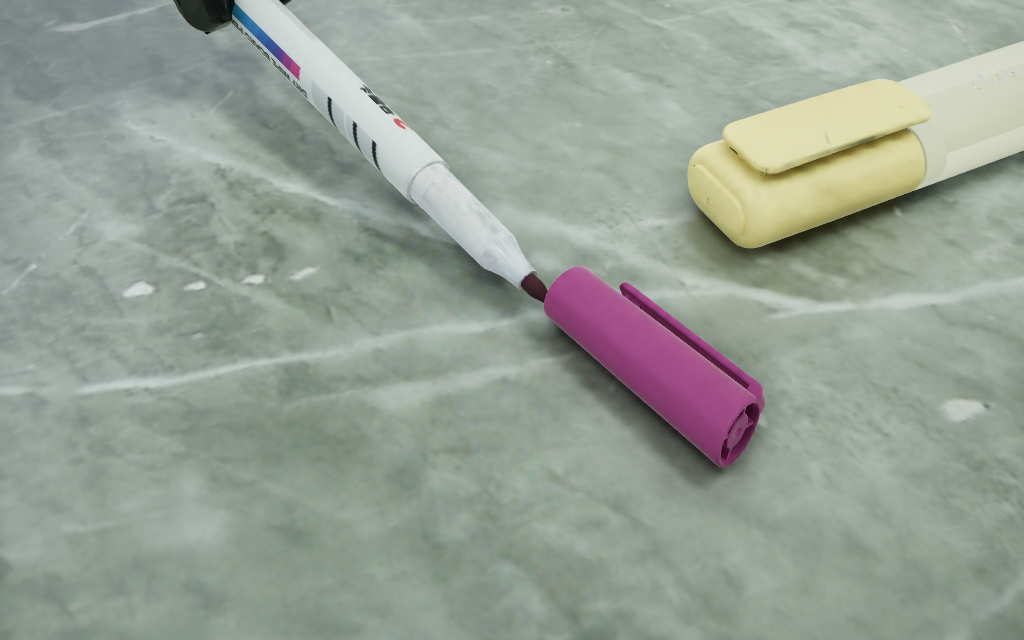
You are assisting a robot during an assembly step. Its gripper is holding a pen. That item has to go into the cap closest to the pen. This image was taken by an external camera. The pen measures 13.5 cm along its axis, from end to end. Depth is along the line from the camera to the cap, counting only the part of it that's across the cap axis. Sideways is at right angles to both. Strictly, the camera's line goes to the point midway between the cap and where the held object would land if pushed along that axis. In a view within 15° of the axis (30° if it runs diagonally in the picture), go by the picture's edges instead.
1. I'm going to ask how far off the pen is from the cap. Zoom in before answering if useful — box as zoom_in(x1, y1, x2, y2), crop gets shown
zoom_in(460, 170, 640, 350)
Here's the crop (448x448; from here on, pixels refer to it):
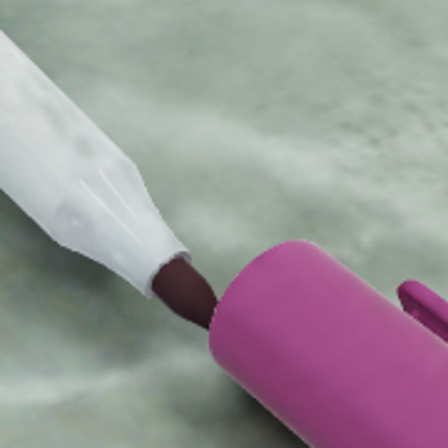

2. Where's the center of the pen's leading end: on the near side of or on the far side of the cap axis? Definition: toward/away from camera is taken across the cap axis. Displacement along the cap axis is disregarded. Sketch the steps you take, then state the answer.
Leading end at (220, 325), cap at (267, 305)
Gap along the axis ≈ 0.9 mm
Pushed straight in, it lands at (228, 332)
Its miss has a component of 12.2 px to the near side
Scale that way ≈ 7.91 px/mm
Offset = 12.2 / 7.91 = 1.5 mm
Final answer: Near side

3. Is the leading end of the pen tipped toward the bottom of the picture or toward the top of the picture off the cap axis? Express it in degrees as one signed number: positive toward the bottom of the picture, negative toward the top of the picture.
4

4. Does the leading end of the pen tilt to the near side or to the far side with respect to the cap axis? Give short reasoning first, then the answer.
Leading end at (220, 325)
20 mm back along its center line: (43, 152)
If it were straight, that would be at (46, 180)
The difference has a component of 21.6 px to the near side
At about 8.55 px/mm, that's 21.6 / 8.55 = 2.5 mm
Its rear end leans asin(2.5 / 20) = 7° that way, so its leading end points to the far side
Final answer: Far side

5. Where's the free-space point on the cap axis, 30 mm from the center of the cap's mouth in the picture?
(10, 94)

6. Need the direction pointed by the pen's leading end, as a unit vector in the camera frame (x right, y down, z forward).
[0.62, 0.64, -0.45]

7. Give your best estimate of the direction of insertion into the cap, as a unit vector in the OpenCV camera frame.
[0.62, 0.54, -0.56]

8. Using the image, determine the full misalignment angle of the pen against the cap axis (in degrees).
8°
